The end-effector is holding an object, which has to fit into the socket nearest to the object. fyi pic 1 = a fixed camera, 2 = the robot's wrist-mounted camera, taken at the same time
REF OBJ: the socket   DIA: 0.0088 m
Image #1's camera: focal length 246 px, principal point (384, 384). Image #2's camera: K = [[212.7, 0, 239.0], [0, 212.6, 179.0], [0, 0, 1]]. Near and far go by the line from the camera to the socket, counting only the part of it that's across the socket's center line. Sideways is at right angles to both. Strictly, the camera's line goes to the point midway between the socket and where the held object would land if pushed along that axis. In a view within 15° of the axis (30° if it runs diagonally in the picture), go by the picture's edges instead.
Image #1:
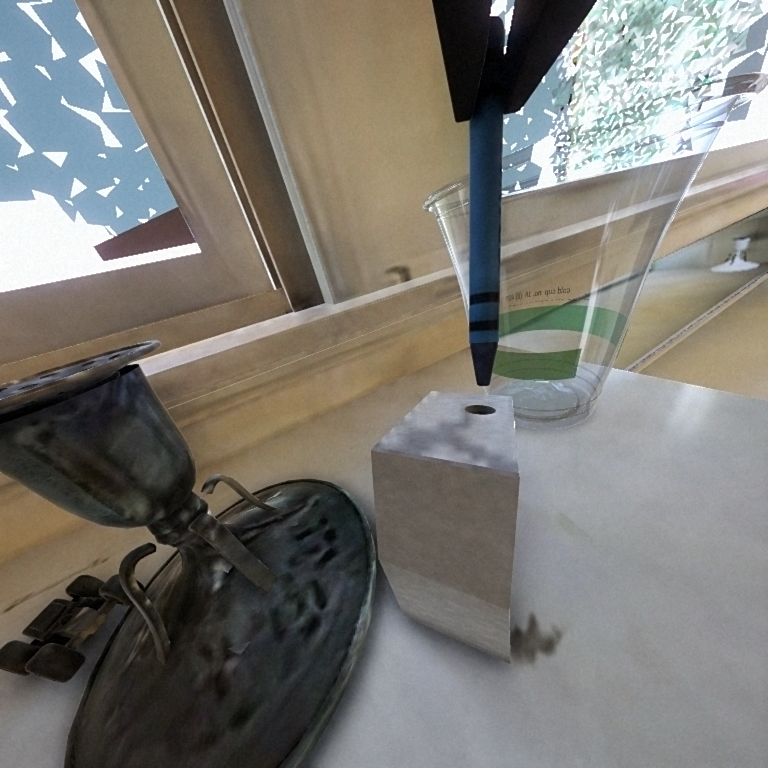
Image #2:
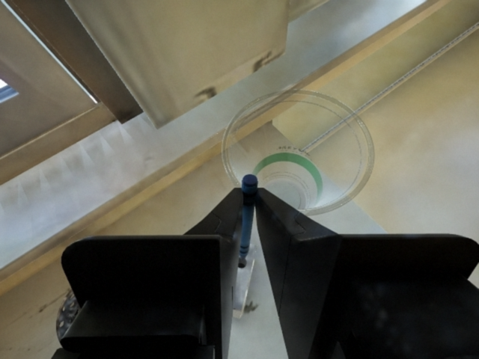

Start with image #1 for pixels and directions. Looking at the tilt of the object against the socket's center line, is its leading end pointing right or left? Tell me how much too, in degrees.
Right, 1.5°
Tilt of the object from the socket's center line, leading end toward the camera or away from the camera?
Toward
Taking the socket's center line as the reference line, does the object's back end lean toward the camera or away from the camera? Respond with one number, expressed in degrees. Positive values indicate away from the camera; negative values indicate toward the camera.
3.8
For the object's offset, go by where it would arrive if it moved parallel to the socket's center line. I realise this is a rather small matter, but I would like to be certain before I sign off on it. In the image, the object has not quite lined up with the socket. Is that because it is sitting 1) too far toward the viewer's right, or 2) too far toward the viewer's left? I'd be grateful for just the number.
1
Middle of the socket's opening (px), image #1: (479, 409)
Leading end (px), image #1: (483, 385)
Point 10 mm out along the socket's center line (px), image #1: (481, 376)
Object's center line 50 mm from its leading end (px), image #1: (485, 197)
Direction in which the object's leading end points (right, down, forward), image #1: [0.05, 0.99, 0.15]
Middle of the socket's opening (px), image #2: (241, 262)
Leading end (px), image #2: (242, 258)
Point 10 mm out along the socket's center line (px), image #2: (241, 257)
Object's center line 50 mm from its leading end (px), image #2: (246, 220)
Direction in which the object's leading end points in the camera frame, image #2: [-0.03, 0.71, 0.70]
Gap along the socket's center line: 0.0072 m
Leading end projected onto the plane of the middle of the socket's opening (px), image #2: (242, 261)
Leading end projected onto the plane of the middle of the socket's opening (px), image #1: (482, 408)
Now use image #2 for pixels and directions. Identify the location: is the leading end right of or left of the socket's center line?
Right
